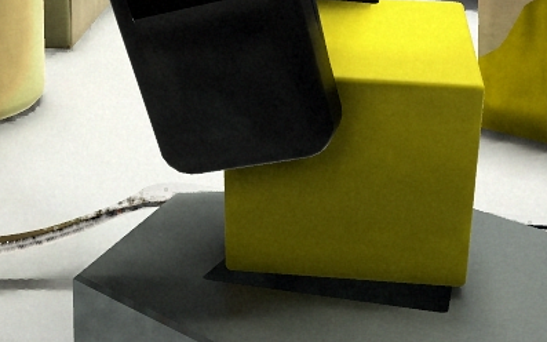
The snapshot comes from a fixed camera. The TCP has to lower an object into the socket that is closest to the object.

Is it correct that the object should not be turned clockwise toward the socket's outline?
No
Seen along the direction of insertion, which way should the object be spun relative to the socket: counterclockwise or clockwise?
It should be spun clockwise.
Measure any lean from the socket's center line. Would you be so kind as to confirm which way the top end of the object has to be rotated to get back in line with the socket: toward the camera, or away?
Away
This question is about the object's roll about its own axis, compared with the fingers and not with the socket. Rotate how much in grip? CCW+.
-8°
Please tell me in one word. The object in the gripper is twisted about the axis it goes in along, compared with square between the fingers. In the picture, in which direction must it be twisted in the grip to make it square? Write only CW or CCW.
CW
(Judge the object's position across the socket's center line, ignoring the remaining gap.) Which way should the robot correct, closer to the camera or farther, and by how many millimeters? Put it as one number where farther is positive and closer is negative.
-2.9 mm
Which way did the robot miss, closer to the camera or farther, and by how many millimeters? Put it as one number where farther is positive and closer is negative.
+2.9 mm
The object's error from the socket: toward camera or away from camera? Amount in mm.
Away from camera, 2.9 mm.
